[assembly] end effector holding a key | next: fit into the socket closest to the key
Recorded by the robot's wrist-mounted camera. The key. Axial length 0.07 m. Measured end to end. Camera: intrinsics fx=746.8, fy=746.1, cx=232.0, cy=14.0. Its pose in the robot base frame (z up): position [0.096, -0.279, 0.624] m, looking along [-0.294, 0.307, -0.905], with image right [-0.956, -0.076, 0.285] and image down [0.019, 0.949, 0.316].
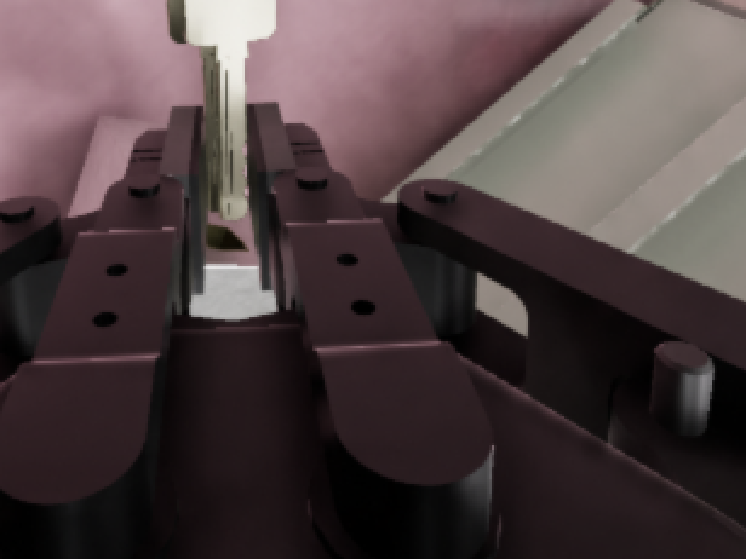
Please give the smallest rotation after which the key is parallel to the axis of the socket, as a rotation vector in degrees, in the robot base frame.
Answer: [-6, 2, -19]
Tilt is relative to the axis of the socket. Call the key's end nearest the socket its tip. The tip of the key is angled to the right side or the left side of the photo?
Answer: It is angled to the right side.
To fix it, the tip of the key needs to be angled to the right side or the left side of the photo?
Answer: It needs to be angled to the left side.
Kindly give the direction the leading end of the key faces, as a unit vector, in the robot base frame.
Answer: [-0.07, 0.99, 0.11]
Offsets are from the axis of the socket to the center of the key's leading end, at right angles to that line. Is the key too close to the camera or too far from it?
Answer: Too far
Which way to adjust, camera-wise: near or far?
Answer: Near.
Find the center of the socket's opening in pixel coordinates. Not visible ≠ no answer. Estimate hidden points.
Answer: (217, 236)
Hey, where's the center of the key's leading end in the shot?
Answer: (227, 216)
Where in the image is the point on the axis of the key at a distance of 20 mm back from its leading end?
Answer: (224, 130)
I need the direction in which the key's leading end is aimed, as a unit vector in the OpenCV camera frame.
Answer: [0.02, 0.97, 0.23]
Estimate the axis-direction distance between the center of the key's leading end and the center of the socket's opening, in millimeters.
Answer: 4.3
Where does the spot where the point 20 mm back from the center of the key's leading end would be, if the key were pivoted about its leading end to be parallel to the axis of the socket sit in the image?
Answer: (257, 135)
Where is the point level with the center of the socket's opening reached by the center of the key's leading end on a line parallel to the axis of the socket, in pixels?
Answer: (220, 233)
